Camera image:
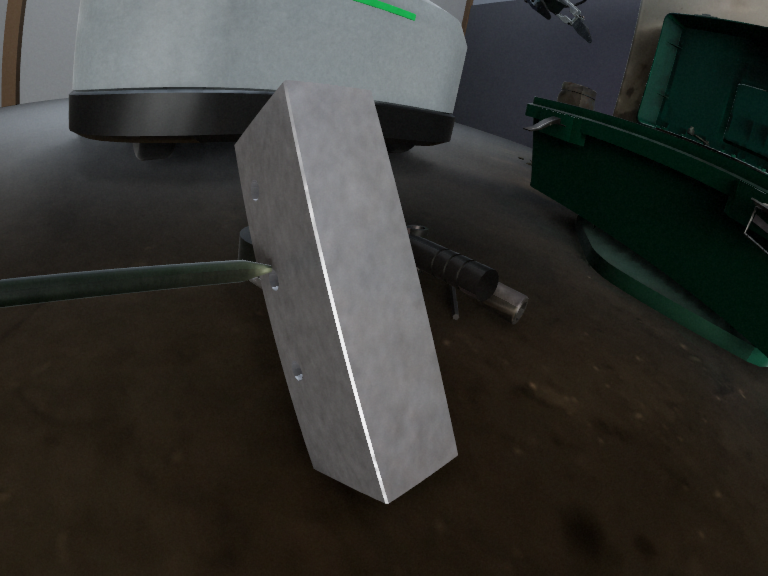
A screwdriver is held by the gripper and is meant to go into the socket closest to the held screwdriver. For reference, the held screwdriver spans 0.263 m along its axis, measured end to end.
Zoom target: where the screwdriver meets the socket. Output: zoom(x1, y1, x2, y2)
zoom(150, 180, 310, 340)
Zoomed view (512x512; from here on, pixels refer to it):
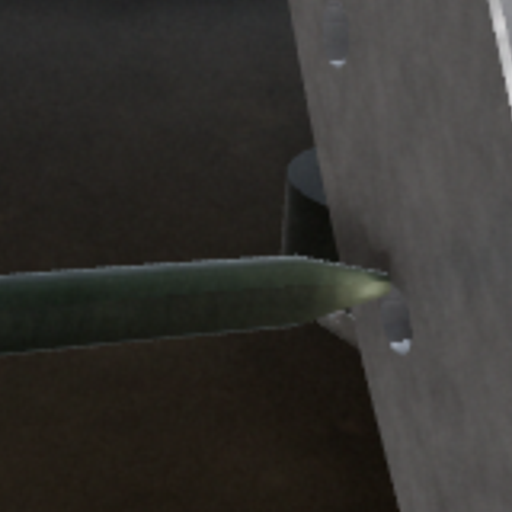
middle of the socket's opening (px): [395, 319]
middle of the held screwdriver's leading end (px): [385, 284]
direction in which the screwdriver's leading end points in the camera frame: [0.67, -0.09, 0.74]
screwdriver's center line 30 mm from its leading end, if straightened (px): [54, 352]
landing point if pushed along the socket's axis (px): [413, 278]

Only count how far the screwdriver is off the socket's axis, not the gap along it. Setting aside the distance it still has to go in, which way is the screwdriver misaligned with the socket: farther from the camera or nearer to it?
Nearer

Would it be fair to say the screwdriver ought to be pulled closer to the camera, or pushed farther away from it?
pushed

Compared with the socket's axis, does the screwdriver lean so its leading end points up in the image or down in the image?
down

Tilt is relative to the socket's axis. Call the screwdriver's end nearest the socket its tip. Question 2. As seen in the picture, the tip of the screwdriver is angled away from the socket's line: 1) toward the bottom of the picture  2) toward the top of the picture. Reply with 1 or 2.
1

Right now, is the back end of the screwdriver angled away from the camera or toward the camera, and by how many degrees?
Toward the camera, 8 degrees
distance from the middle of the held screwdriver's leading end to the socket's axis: 6.4 mm
